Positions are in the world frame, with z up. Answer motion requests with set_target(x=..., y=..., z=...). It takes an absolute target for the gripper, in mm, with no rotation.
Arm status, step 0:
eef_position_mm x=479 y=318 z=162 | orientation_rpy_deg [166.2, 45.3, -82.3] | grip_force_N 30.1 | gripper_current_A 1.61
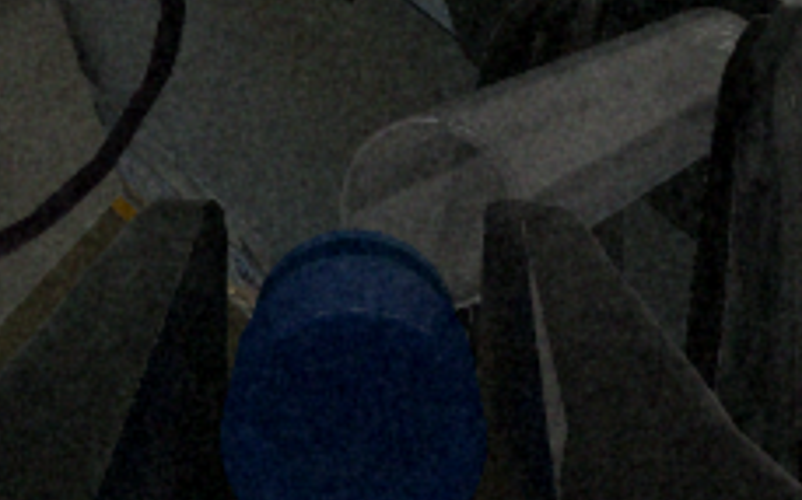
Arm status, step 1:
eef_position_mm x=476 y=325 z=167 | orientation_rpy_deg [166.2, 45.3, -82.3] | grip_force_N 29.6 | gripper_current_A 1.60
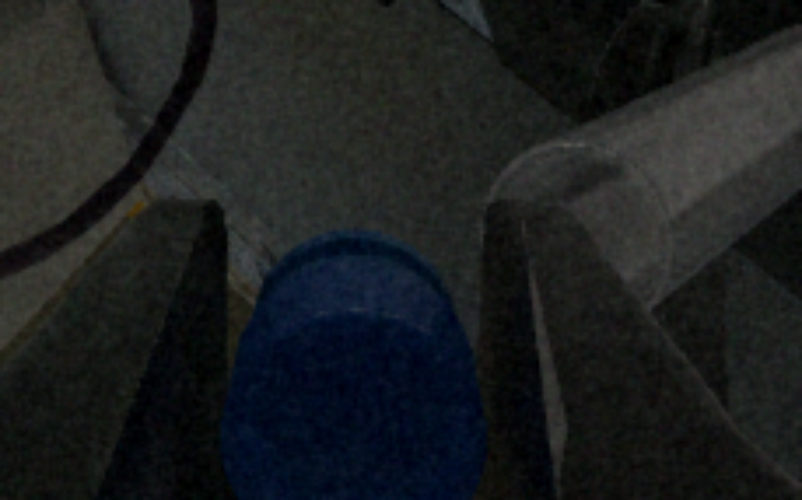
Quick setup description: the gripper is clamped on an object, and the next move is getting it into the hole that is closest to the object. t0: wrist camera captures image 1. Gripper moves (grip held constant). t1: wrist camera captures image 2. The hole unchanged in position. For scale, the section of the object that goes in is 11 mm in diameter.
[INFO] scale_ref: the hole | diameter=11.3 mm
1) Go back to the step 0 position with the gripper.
set_target(x=479, y=318, z=162)

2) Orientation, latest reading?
[166.2, 45.3, -82.3]

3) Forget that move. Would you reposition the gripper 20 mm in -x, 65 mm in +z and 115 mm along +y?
set_target(x=456, y=440, z=232)
